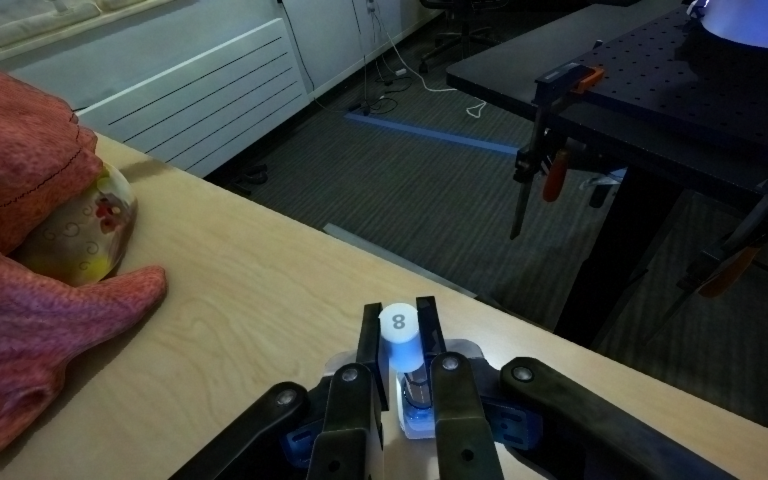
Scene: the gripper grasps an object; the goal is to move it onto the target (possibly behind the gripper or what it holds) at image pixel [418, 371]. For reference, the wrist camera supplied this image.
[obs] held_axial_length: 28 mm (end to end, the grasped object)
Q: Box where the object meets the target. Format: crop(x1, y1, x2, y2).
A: crop(360, 310, 470, 420)
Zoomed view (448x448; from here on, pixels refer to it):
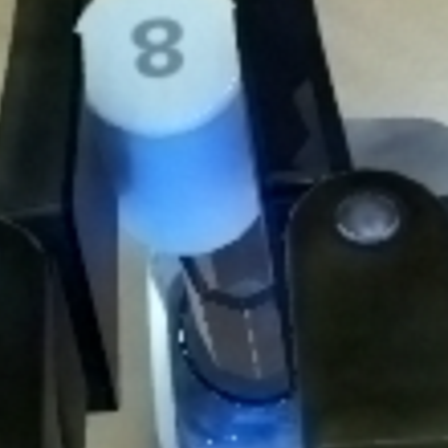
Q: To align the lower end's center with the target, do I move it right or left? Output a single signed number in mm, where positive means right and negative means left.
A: 3.8
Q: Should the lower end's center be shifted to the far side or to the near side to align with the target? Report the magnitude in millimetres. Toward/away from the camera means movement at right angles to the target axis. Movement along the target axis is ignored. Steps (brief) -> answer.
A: Lower end at [187, 172], target at [238, 248]
Gap along the axis ≈ 11.6 mm
Pushed straight on, it lands at [197, 215]
Its miss has a component of 41.4 px to the far side
Scale that way ≈ 8.85 px/mm
Offset = 41.4 / 8.85 = 4.7 mm
So: 4.7 mm to the near side
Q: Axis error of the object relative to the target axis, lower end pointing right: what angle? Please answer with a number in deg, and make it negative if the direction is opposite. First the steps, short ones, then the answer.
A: Lower end at [187, 172]
20 mm back along its center line: [167, 85]
If it were straight, that would be at [167, 86]
The difference has a component of 0.8 px right
At about 10.3 px/mm, that's 0.8 / 10.3 = 0.1 mm
Its top leans asin(0.1 / 20) = 0° that way
So: 0
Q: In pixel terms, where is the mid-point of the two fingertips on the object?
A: [170, 34]
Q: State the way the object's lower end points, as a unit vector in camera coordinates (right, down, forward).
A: [0.14, 0.67, 0.73]
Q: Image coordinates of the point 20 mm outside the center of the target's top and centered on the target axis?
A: [224, 173]
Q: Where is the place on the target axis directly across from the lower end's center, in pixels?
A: [230, 207]
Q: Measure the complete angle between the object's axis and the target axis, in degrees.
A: 0
